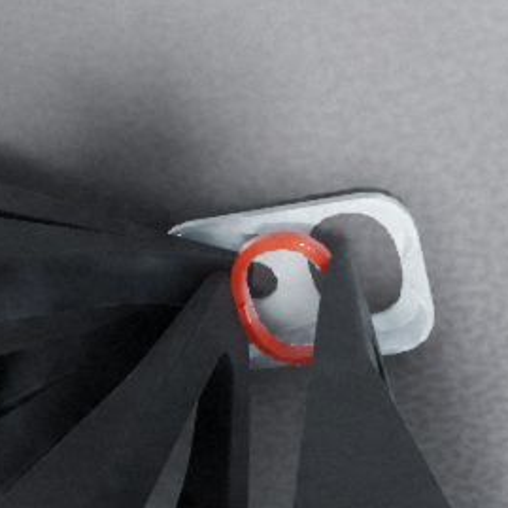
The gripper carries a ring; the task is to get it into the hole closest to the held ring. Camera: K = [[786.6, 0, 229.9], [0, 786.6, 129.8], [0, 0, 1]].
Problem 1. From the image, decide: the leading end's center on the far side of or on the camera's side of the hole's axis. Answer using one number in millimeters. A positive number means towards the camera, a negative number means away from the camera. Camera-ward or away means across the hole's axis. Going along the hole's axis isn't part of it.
+2.2
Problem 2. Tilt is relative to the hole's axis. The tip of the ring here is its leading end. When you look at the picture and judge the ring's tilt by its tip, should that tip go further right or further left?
The tip should go further left.
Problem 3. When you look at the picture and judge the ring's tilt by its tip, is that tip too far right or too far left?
The tip is too far right.
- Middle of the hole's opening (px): [292, 289]
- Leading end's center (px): [292, 293]
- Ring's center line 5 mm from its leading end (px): [288, 308]
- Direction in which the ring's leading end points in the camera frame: [0.21, -0.36, 0.91]
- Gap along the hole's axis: 4.7 mm
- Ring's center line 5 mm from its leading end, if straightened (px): [289, 308]
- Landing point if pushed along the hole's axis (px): [294, 280]
